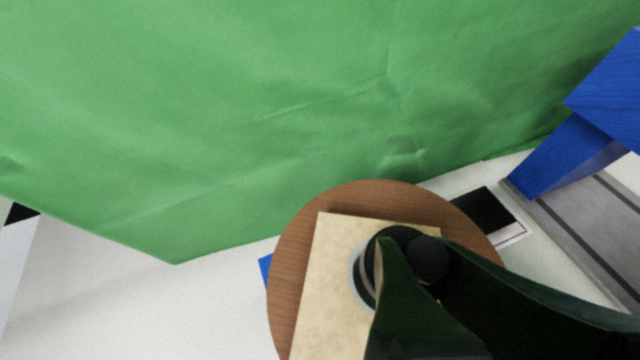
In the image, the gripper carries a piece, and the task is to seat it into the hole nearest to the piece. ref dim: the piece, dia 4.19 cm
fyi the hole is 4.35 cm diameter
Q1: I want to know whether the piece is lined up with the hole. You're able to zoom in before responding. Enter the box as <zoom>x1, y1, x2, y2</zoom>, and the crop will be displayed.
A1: <zoom>310, 210, 460, 360</zoom>
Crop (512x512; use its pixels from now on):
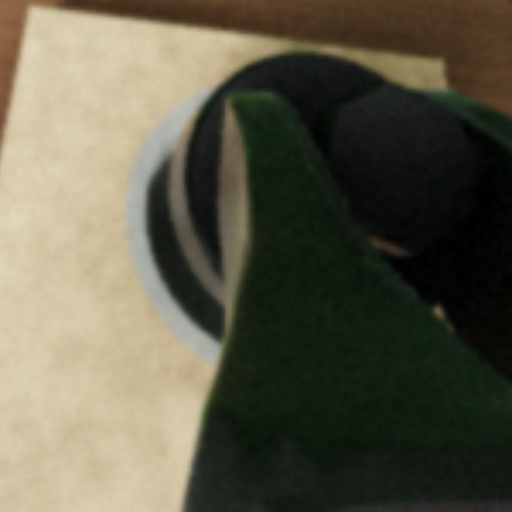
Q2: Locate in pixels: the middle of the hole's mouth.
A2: x=272, y=220
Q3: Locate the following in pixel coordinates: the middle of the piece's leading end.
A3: x=293, y=199
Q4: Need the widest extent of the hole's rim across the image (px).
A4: 281
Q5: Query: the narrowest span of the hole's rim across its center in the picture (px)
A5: 244
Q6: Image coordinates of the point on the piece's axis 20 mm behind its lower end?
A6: x=335, y=184
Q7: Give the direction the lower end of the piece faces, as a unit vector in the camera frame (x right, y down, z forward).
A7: [-0.02, 0.44, 0.90]
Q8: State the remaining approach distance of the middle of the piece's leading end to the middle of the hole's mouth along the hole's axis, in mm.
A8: 6.6 mm
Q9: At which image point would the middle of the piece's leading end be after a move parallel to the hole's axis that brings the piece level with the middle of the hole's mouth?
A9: x=286, y=208
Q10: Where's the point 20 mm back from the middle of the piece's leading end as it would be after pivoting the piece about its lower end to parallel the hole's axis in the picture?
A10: x=318, y=167
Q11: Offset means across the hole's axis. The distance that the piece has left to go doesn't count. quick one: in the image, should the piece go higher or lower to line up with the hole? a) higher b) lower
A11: b
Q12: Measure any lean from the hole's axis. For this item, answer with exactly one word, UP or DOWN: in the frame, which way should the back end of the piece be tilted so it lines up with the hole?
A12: UP
